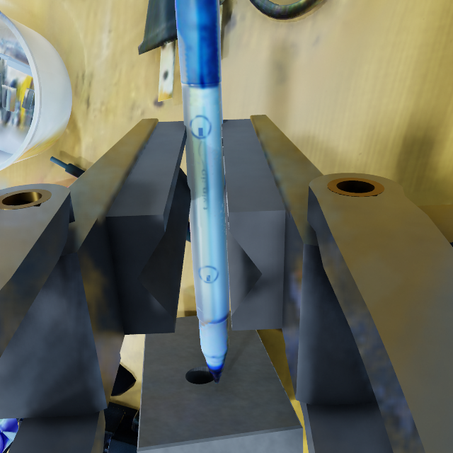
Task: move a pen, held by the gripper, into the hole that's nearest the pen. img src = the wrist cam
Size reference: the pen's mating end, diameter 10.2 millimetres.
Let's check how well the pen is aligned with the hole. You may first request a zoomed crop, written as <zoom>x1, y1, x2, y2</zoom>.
<zoom>130, 270, 290, 430</zoom>
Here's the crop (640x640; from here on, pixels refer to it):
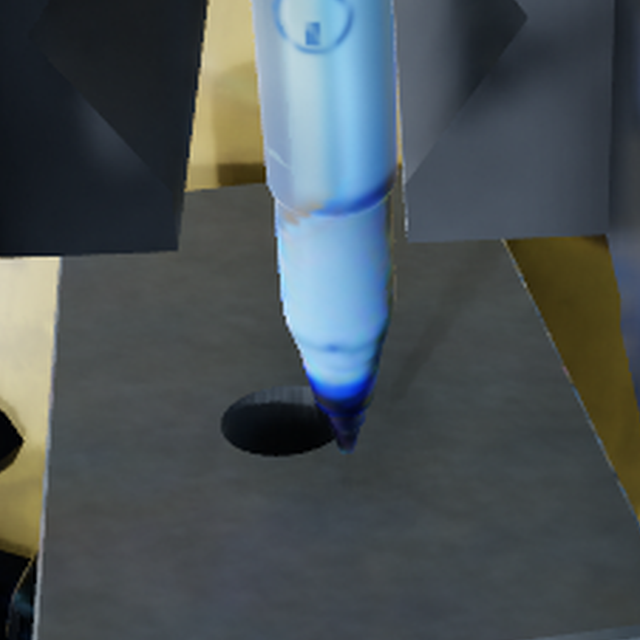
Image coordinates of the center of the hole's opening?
(284, 419)
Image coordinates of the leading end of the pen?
(346, 452)
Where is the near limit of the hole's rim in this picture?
(285, 456)
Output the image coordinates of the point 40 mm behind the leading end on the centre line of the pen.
(326, 45)
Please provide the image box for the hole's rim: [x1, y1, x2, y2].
[220, 385, 347, 456]
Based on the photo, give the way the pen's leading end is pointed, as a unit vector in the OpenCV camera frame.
[0.03, 0.90, 0.43]
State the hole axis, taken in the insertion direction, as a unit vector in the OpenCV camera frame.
[0.04, 0.97, 0.23]
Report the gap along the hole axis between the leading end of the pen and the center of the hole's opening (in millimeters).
2 mm
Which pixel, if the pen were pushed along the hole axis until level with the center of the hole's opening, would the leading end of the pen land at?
(347, 470)
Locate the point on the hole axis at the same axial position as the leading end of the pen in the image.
(283, 402)
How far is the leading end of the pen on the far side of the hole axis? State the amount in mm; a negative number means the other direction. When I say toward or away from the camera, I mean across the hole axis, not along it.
-8
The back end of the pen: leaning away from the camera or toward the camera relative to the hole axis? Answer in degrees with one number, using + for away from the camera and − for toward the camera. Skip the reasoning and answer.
-12.2
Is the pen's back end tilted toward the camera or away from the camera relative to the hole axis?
toward
